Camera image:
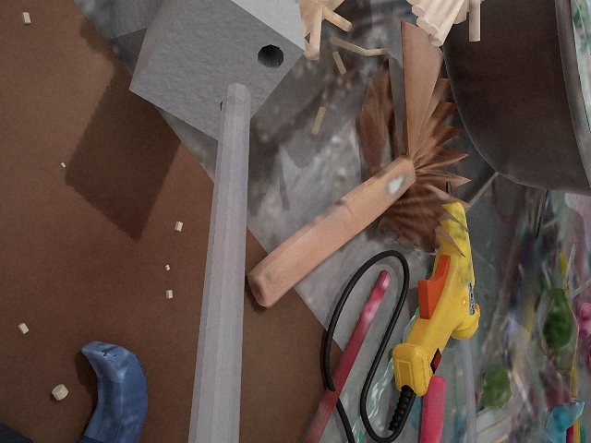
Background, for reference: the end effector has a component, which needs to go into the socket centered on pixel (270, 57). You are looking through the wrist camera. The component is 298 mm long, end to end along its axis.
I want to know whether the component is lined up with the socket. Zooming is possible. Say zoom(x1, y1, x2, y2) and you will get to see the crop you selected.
zoom(80, 0, 300, 220)
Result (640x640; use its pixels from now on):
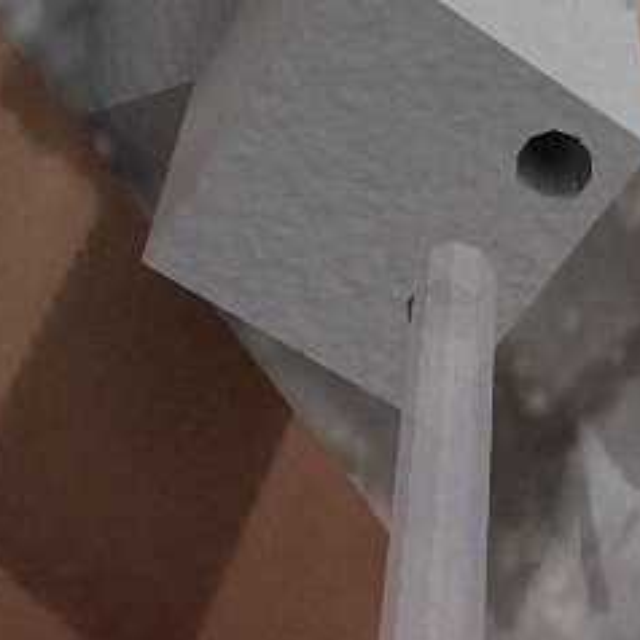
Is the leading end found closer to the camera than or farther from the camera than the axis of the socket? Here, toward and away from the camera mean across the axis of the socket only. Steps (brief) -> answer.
Leading end at (456, 276), socket at (554, 167)
Gap along the axis ≈ 30.4 mm
Pushed straight in, it lands at (462, 125)
Its miss has a component of 40.3 px closer to the camera
Scale that way ≈ 9.25 px/mm
Offset = 40.3 / 9.25 = 4.4 mm
=> closer
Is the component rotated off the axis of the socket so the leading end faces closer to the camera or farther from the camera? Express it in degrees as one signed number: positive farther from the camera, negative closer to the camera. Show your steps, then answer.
Leading end at (456, 276)
30 mm back along its center line: (443, 475)
If it were straight, that would be at (449, 474)
The difference has a component of 1.2 px farther from the camera
At about 10.89 px/mm, that's 1.2 / 10.89 = 0.1 mm
Its tail end leans asin(0.1 / 30) = 0° that way
=> 0
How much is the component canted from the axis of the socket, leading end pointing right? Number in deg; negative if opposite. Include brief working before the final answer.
Leading end at (456, 276)
30 mm back along its center line: (443, 475)
If it were straight, that would be at (449, 474)
The difference has a component of 6.0 px left
At about 13.31 px/mm, that's 6.0 / 13.31 = 0.5 mm
Its tail end leans asin(0.5 / 30) = 1° that way, so its leading end points right
=> 1
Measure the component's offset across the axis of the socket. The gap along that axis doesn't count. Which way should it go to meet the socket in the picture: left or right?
Right
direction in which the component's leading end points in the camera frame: [-0.04, -0.65, 0.76]
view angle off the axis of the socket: 26°
